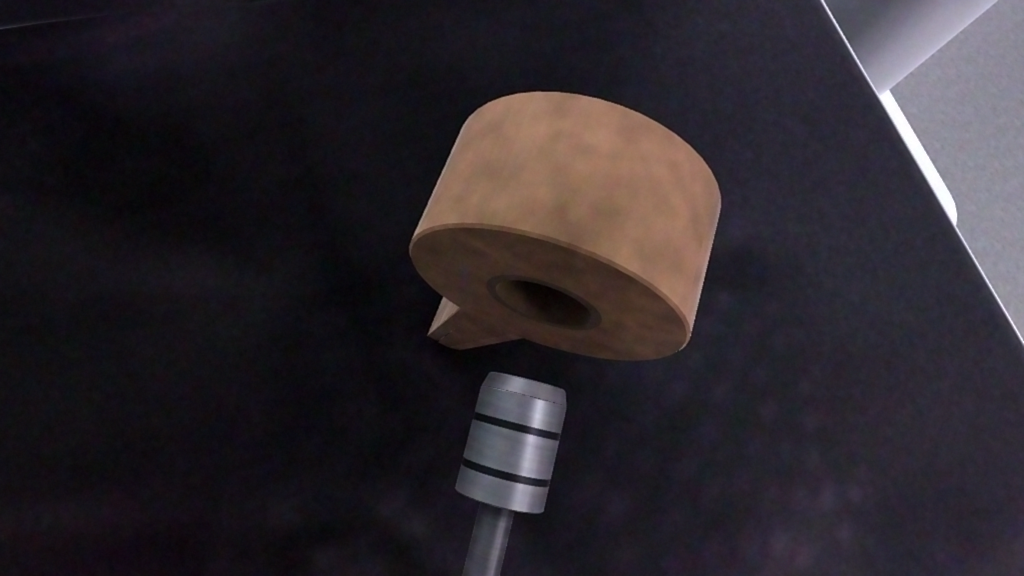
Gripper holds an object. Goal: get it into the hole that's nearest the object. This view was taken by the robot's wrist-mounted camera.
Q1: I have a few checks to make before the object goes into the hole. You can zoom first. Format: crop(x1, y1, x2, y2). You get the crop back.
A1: crop(220, 76, 720, 576)
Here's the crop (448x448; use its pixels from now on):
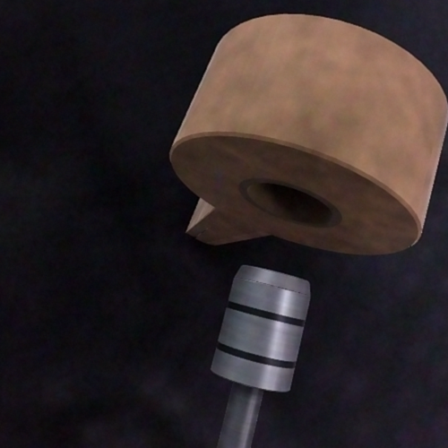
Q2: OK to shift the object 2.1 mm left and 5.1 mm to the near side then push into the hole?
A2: No. Tilt the object's tail end 5.2 degrees left and 8.9 degrees to the near side, pivoting on its leading end. Then make that move, and guide it straight in.
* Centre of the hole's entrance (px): [289, 204]
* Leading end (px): [275, 273]
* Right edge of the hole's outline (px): [332, 219]
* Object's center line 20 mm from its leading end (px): [254, 361]
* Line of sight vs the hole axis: 70.3 degrees
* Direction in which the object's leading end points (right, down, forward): [0.24, -0.95, 0.20]
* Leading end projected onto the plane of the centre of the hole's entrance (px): [295, 214]
